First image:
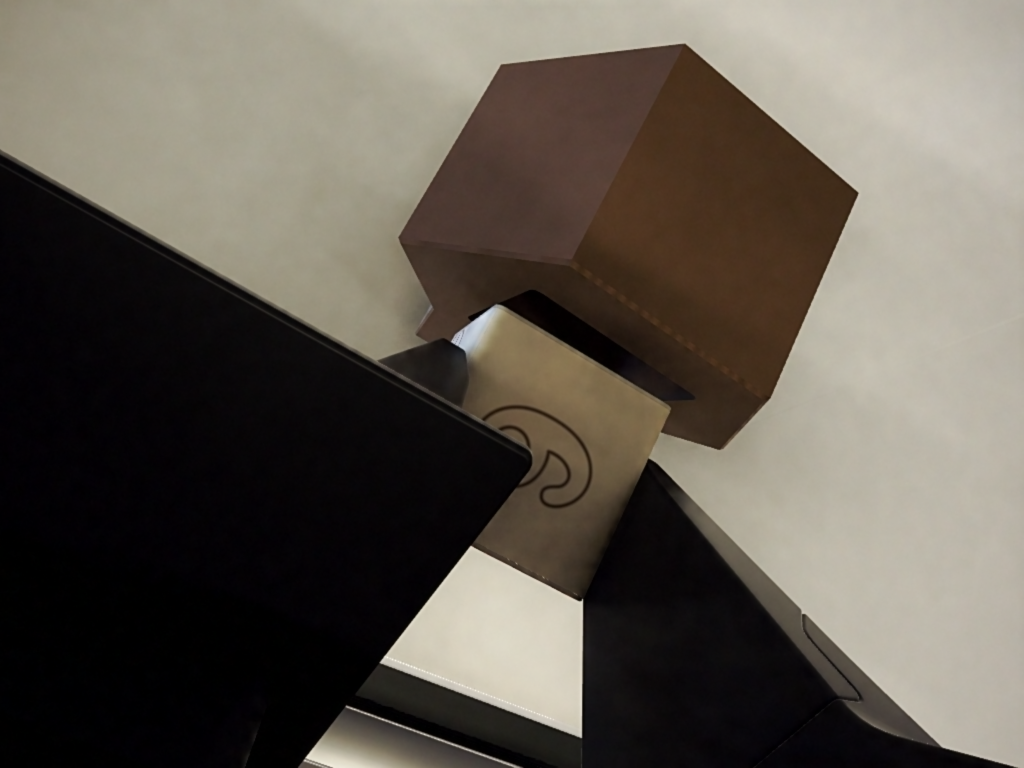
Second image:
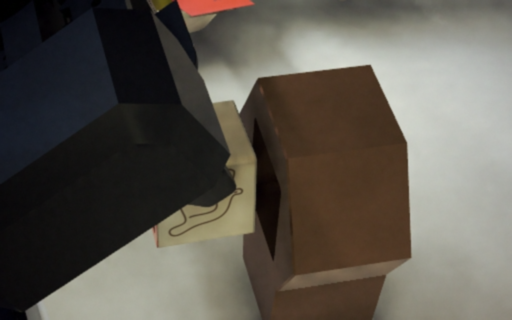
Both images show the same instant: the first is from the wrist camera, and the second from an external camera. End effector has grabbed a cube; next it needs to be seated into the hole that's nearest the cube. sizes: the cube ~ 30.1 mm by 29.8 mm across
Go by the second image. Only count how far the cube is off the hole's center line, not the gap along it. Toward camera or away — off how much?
2 mm toward the camera.
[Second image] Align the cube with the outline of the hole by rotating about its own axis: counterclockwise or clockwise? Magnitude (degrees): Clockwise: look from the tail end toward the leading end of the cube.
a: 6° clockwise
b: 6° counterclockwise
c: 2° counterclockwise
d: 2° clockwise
a
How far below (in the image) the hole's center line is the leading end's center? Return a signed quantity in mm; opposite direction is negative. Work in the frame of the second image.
-8
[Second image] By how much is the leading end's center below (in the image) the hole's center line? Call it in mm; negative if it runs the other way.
-8
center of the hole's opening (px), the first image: [572, 355]
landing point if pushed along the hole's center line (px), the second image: [262, 163]
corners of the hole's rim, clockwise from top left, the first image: [465, 317], [534, 288], [700, 399], [600, 403]
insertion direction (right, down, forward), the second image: [0.97, -0.13, 0.21]
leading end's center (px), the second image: [244, 165]
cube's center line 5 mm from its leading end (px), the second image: [228, 168]
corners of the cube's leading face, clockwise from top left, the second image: [233, 98], [257, 157], [255, 234], [232, 173]
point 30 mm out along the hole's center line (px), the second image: [168, 202]
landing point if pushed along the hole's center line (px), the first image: [569, 337]
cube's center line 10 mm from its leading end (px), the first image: [525, 423]
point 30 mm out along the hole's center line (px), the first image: [492, 513]
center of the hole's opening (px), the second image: [264, 189]
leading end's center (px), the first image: [553, 367]
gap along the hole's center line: 6 mm
